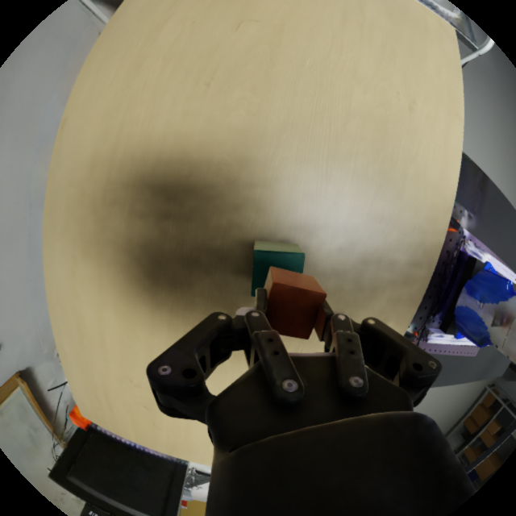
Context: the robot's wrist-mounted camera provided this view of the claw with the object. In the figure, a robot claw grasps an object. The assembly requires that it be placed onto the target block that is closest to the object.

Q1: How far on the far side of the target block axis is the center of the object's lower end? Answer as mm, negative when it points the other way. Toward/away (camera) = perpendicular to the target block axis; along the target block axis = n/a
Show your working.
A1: Leading end at (286,292), target block at (277,275)
Gap along the axis ≈ 32.9 mm
Pushed straight on, it lands at (282,279)
Its miss has a component of 4.3 px away from the camera
Scale that way ≈ 0.95 px/mm
Offset = 4.3 / 0.95 = 4.5 mm
Answer: 4.5
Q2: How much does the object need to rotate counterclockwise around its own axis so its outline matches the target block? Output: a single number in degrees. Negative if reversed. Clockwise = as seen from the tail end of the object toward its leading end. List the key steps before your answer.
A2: Across its leading end, its midline runs from (263,286) to (307,297)
Matched to the target block, that would run from (263,290) to (308,293)
So it's rolled about 11° clockwise
Answer: 11
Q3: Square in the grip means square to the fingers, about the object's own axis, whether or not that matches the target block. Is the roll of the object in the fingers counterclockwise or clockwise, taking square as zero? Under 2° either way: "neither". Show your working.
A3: Across its leading end, its midline runs from (263,286) to (307,297)
Square in the fingers, that would run from (263,290) to (308,293)
So it's rolled about 10° clockwise
Answer: clockwise
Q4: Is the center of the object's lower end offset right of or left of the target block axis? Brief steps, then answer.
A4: Leading end at (286,292), target block at (277,275)
Gap along the axis ≈ 32.9 mm
Pushed straight on, it lands at (282,279)
Its miss has a component of 3.7 px right
Scale that way ≈ 1.01 px/mm
Offset = 3.7 / 1.01 = 3.7 mm
Answer: right
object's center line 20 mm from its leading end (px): (289,302)
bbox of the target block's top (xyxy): [250, 249, 305, 299]
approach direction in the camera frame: [0.01, -0.25, 0.97]
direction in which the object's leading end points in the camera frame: [0.00, -0.24, 0.97]
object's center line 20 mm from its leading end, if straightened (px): (288,302)
